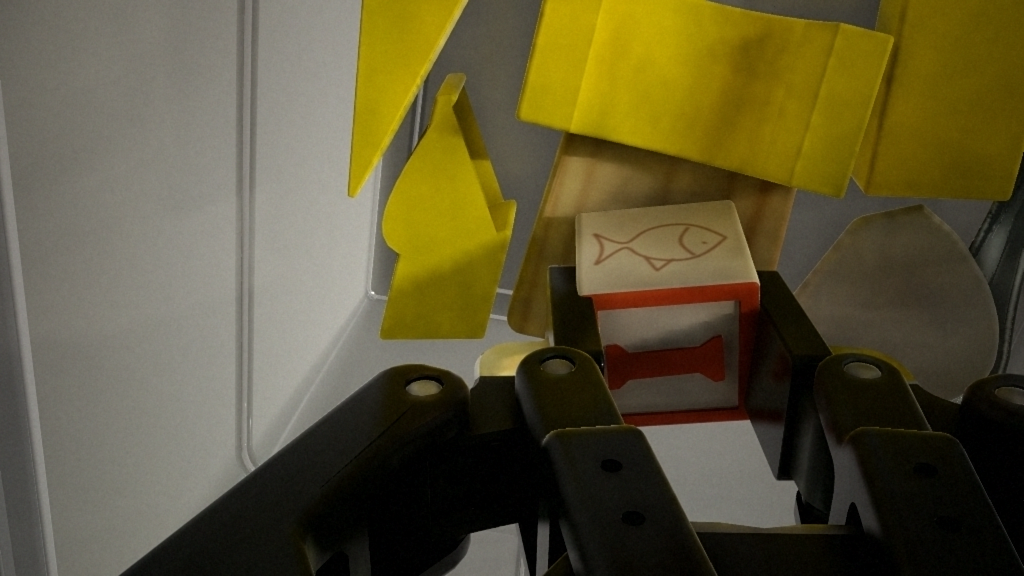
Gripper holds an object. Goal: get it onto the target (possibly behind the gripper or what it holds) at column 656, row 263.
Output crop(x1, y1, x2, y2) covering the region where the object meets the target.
crop(410, 10, 890, 490)
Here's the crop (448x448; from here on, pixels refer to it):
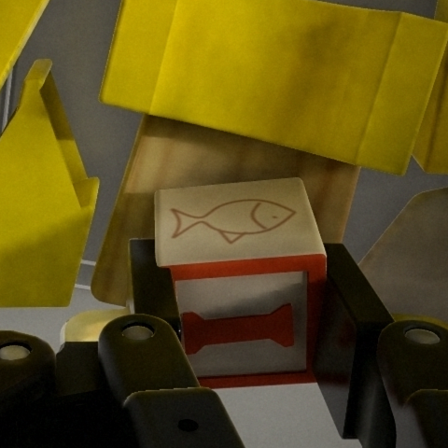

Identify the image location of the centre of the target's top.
[229, 237]

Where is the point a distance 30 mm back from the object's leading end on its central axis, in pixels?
[241, 326]

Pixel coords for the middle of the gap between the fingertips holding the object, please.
[229, 289]

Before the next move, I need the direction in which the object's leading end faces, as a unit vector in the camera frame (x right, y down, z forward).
[0.06, -0.53, 0.84]

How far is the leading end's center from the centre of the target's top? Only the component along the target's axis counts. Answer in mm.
13.8 mm

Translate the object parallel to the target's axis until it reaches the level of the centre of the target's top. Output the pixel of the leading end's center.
[225, 217]

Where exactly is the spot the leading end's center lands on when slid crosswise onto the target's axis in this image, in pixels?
[233, 264]

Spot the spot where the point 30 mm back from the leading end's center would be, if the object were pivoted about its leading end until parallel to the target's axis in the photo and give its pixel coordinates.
[240, 313]

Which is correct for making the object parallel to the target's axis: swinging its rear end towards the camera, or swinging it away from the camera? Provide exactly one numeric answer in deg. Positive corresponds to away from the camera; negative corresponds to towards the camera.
-5.2

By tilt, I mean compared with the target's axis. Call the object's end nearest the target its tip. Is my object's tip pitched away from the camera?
No.

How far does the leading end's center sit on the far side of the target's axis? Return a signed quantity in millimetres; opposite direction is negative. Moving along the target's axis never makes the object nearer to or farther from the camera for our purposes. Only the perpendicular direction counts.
-5.2

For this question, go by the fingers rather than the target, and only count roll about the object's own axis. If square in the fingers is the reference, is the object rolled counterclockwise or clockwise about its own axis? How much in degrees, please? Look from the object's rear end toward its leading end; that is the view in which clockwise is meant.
counterclockwise, 8.1°

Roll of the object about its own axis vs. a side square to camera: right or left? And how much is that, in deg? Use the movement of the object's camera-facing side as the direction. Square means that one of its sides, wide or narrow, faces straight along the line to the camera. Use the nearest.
right, 4.3°
